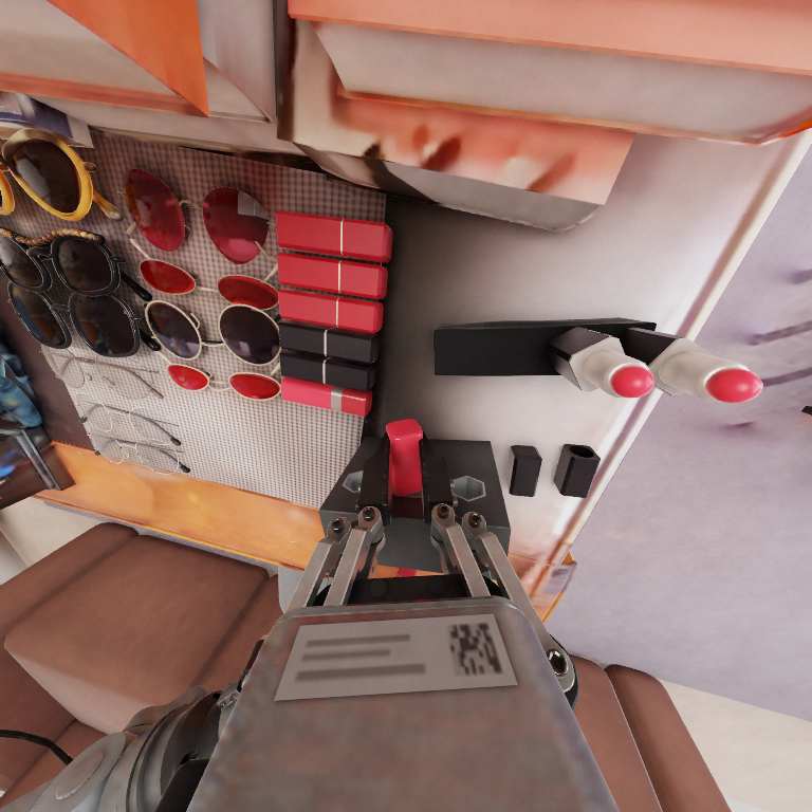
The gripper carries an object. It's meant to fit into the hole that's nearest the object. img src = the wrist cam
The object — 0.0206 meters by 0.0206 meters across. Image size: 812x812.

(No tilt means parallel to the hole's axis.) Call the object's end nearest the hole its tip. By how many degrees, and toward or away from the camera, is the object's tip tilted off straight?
4 degrees, away from the camera.
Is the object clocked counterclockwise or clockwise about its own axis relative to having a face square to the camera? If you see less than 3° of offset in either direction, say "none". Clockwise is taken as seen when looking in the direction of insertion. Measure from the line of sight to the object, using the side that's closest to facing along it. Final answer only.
Counterclockwise
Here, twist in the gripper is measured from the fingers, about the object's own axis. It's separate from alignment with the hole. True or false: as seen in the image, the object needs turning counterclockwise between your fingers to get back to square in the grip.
False
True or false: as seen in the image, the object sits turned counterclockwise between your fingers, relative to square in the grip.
True
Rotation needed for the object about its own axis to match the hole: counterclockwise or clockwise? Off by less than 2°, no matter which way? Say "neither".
Clockwise
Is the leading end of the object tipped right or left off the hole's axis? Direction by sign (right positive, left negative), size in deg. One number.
-1
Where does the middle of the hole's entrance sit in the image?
(411, 483)
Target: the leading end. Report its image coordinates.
(407, 482)
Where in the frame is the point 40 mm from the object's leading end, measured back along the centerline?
(404, 435)
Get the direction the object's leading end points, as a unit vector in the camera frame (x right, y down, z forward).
[0.05, 0.89, 0.46]
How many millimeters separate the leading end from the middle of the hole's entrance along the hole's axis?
1.1 mm
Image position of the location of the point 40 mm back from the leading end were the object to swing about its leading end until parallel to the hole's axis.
(403, 432)
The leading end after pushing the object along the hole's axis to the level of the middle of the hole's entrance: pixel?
(407, 484)
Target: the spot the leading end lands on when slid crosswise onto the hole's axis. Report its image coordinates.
(411, 482)
